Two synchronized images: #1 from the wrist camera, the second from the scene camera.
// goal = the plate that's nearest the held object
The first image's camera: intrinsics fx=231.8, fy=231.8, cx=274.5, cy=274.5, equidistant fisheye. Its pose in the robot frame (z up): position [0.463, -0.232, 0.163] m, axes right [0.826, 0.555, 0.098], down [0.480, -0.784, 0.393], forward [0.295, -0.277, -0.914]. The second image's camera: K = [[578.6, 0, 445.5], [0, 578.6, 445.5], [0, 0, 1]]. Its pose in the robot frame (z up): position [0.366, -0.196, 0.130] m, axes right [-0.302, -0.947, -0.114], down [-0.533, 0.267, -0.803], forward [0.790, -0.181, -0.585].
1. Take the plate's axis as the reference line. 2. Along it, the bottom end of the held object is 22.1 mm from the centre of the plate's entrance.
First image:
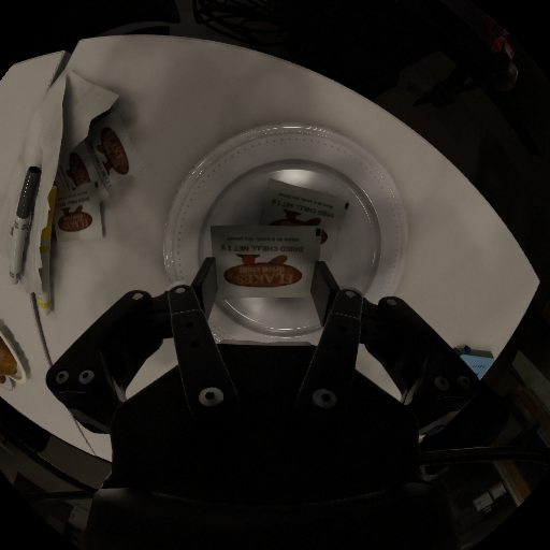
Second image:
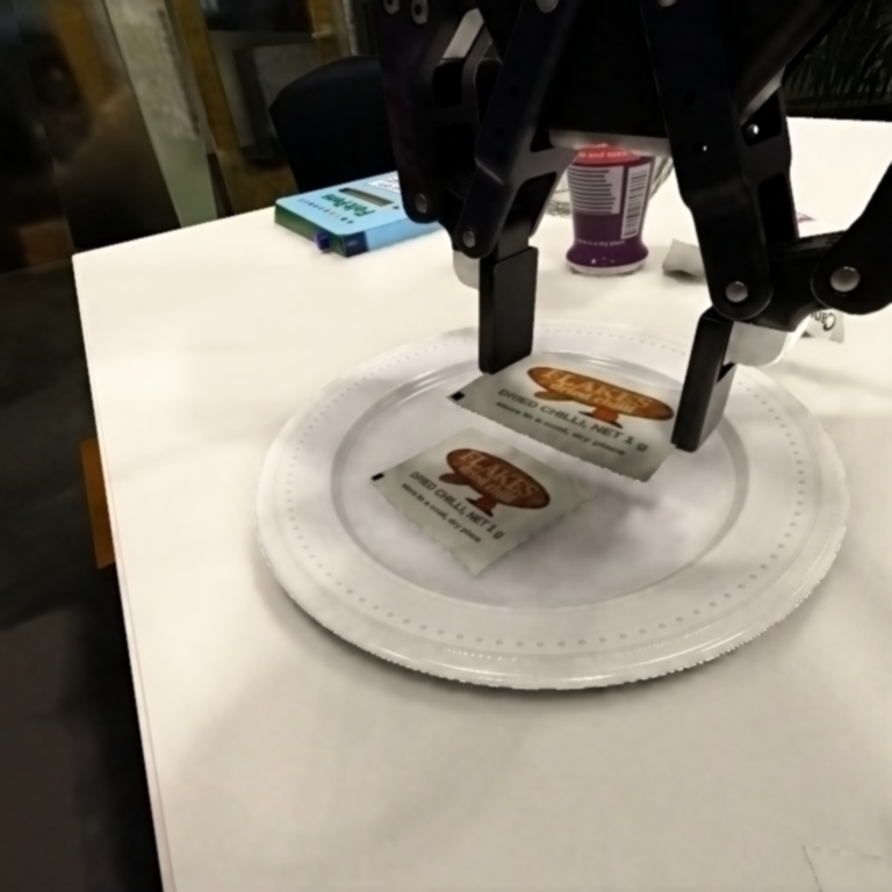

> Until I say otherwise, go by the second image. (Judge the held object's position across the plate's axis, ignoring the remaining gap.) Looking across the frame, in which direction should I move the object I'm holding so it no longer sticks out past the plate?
To the left.
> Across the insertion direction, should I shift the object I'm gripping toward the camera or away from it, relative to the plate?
I should shift it away from the camera.
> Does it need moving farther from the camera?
Yes.
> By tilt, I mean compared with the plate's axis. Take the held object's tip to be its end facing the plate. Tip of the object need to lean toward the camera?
No
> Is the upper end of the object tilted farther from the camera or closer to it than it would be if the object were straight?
farther
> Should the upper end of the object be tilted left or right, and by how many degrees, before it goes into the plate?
Left, 5 degrees
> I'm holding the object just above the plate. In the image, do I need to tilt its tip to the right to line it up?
Yes
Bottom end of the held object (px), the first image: (265, 263)
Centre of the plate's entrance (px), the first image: (296, 261)
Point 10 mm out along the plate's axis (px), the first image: (299, 266)
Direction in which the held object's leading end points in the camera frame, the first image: [-0.04, -0.46, 0.89]
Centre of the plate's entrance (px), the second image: (527, 432)
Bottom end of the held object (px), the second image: (579, 406)
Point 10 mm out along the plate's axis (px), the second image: (526, 408)
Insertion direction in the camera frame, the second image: [0.11, 0.80, 0.59]
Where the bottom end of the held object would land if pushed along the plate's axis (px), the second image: (577, 465)
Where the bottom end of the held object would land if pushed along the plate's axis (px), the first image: (263, 252)
